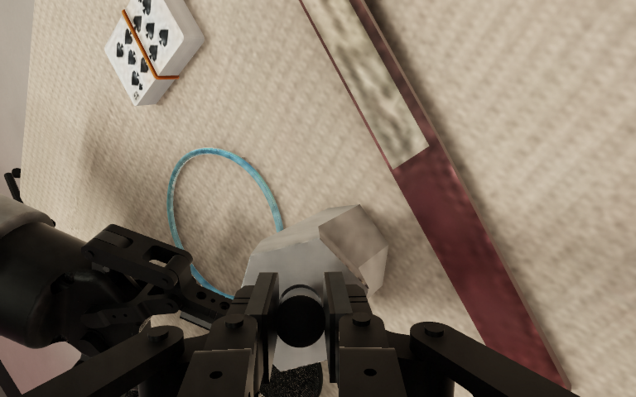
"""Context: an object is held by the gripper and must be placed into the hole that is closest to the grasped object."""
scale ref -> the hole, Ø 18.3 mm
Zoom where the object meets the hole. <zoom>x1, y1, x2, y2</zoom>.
<zoom>240, 250, 360, 370</zoom>
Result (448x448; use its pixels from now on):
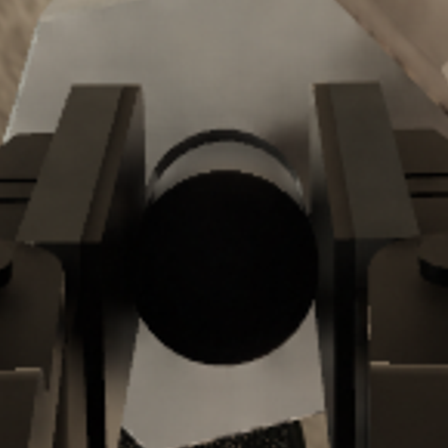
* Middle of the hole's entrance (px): (223, 208)
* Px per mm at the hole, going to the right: 8.8
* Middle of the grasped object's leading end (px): (225, 220)
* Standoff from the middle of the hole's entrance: 4.9 mm
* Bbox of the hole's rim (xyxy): [143, 129, 304, 287]
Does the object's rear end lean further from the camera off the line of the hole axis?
No
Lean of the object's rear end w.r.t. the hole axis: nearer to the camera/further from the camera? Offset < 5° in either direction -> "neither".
Nearer
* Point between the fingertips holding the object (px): (227, 205)
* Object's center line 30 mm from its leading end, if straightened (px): (218, 324)
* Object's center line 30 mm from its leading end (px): (224, 267)
